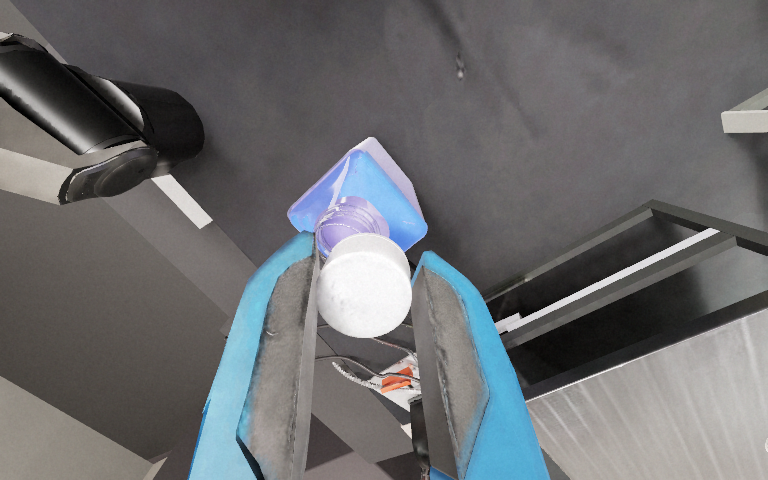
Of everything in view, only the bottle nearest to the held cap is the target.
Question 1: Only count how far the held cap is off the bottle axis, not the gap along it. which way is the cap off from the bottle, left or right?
right
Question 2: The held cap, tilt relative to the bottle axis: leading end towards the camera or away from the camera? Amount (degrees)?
6.8° away
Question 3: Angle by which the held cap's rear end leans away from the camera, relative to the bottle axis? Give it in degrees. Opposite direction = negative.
-6.8
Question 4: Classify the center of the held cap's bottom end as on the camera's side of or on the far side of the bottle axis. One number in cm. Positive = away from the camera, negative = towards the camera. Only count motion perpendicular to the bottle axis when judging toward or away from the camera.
+0.14
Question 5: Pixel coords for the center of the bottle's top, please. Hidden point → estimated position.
(339, 253)
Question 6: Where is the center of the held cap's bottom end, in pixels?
(367, 273)
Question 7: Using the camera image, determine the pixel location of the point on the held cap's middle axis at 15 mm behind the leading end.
(364, 288)
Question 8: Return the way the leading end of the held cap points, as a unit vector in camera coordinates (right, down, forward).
[0.02, -0.31, 0.95]
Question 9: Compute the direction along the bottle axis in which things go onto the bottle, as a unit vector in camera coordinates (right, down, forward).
[0.03, -0.42, 0.91]
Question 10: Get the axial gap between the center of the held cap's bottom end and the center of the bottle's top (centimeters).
0.88
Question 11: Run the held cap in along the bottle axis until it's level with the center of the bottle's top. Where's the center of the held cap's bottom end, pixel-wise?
(368, 263)
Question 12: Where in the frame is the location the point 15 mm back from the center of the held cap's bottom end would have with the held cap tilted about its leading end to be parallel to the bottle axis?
(364, 291)
